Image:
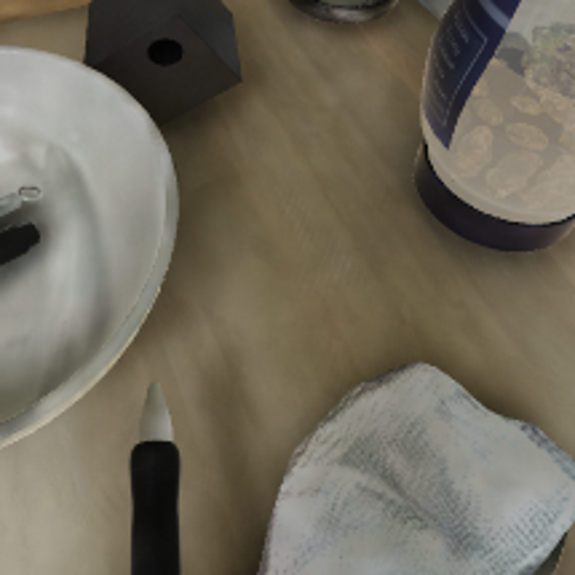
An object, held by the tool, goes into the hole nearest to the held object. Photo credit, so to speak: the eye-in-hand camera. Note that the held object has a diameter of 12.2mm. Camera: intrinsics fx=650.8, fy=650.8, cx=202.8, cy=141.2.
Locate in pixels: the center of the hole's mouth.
x=165, y=52

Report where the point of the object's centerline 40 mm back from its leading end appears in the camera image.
x=155, y=569

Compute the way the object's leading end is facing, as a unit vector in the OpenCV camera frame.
[-0.05, -0.75, 0.66]

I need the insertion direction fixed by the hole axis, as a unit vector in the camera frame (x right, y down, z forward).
[-0.06, -0.75, 0.66]

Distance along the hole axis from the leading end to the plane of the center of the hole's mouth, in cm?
12.54 cm

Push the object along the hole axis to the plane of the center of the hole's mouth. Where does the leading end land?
x=150, y=57

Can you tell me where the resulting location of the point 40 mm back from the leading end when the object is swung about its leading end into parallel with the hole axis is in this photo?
x=156, y=569

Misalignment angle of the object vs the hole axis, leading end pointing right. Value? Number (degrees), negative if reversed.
0

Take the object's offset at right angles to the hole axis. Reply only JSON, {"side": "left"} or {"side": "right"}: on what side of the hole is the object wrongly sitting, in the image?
{"side": "left"}

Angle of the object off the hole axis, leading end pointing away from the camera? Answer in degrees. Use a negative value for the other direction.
0

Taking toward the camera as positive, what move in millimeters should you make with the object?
2.6 mm

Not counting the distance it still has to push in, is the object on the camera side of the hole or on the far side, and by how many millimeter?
On the far side, 2.6 mm.
